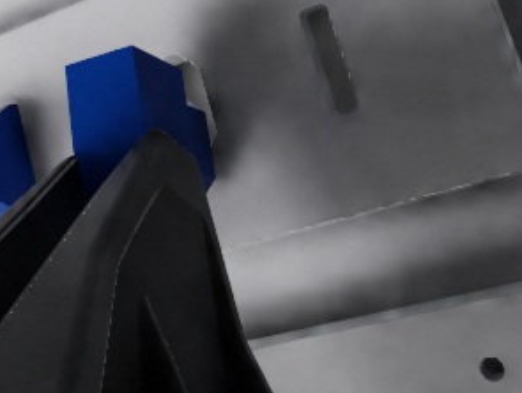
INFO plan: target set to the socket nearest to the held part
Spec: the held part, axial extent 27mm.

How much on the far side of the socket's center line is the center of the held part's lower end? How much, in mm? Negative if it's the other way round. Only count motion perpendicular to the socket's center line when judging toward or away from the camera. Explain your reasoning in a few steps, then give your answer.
Leading end at [188, 150], socket at [181, 108]
Gap along the axis ≈ 2.4 mm
Pushed straight in, it lands at [194, 149]
Its miss has a component of 8.6 px closer to the camera
Scale that way ≈ 5.31 px/mm
Offset = 8.6 / 5.31 = 1.6 mm
Final answer: -1.6
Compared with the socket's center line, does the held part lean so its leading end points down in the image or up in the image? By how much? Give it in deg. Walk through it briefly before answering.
Leading end at [188, 150]
20 mm back along its center line: [129, 131]
If it were straight, that would be at [131, 158]
The difference has a component of 26.4 px up in the image
At about 6.82 px/mm, that's 26.4 / 6.82 = 3.9 mm
Its rear end leans asin(3.9 / 20) = 11° that way, so its leading end points down in the image
Final answer: 11° down
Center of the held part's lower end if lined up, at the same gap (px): [175, 108]
